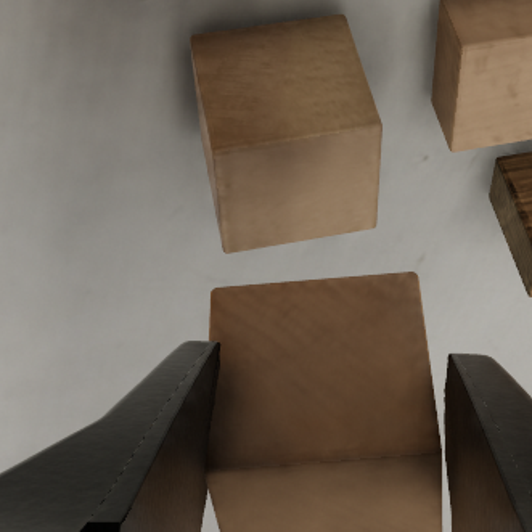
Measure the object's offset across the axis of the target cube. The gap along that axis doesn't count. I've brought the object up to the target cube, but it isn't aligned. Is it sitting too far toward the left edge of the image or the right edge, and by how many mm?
The left edge, 2.5 mm
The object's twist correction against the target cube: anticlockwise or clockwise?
The twist correction is clockwise.
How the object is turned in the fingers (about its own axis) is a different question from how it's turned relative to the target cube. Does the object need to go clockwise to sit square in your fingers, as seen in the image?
Yes
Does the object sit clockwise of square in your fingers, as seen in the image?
No
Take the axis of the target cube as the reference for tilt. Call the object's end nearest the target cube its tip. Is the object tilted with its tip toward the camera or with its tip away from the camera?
It's tilted 7° with its tip away from the camera.
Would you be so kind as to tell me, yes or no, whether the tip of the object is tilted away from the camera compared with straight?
Yes
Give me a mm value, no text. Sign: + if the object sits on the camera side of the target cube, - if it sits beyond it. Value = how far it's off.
11.8
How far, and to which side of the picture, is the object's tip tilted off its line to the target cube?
9° to the right
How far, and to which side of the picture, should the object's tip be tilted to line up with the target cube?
9° to the left
